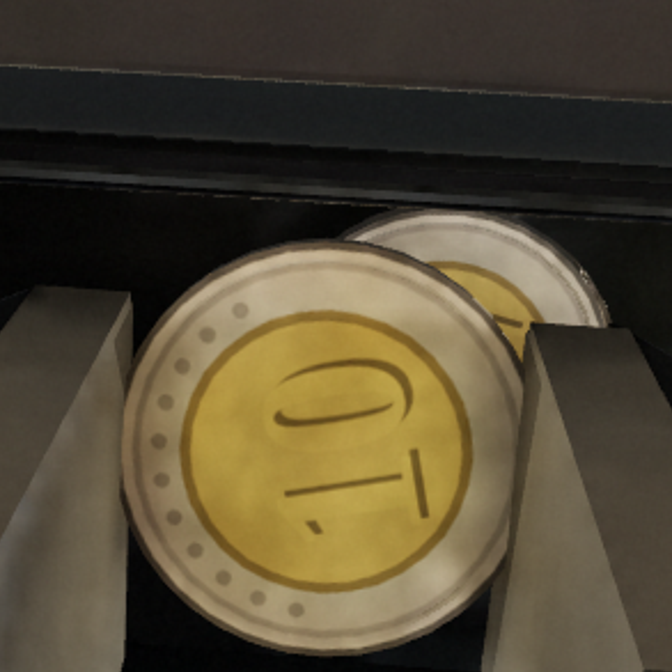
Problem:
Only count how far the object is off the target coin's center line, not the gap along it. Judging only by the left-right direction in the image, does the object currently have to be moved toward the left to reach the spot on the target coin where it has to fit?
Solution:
No

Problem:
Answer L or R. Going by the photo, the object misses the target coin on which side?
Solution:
L

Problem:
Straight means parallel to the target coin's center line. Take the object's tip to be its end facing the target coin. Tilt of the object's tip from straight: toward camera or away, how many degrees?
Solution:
Away, 11°

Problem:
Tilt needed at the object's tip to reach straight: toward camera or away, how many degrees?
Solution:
Toward, 11°

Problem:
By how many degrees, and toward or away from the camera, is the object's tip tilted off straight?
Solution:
11 degrees, away from the camera.

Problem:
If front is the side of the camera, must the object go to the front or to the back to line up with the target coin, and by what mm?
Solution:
To the back, 4 mm.

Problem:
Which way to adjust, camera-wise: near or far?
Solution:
Far.
